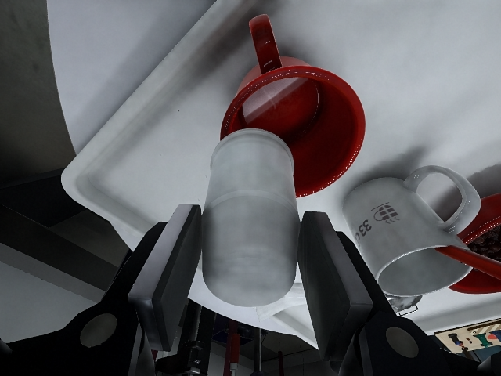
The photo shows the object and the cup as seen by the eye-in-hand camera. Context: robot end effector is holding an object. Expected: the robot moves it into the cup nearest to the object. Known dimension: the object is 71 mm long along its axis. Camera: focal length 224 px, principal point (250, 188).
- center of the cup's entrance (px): (291, 146)
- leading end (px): (252, 168)
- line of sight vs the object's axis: 29°

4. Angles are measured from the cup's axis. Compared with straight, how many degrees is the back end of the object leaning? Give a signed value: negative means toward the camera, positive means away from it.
-3°

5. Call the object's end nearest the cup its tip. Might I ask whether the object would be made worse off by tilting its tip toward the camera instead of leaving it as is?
No
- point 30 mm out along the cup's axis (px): (299, 171)
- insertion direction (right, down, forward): [0.01, -0.60, 0.80]

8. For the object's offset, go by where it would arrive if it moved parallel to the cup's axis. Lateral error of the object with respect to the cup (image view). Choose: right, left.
Left

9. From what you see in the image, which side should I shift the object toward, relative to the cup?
The right
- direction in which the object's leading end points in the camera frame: [0.02, -0.56, 0.83]
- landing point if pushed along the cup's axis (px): (252, 146)
